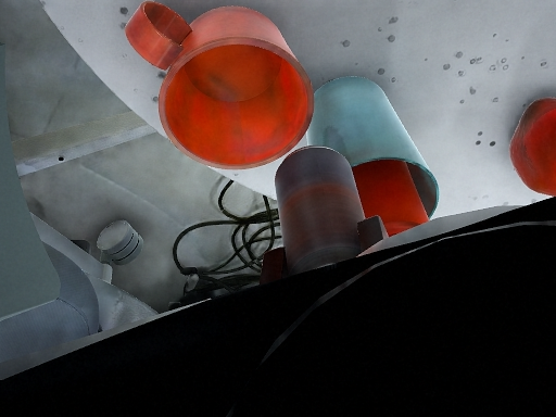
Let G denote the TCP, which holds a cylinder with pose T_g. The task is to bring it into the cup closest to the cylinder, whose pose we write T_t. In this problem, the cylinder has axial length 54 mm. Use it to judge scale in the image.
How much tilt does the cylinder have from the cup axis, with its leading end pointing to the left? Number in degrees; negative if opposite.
0
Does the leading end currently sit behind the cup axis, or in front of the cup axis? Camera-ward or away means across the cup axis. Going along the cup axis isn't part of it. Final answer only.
behind
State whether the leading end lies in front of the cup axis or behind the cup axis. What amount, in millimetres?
behind, 11.6 mm
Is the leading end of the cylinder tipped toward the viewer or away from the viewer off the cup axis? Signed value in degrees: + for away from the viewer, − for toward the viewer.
0
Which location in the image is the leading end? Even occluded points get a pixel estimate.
[311, 171]
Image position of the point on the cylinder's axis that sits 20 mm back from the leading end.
[319, 210]
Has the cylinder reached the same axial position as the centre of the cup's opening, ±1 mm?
no
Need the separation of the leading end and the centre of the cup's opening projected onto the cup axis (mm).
28.5 mm
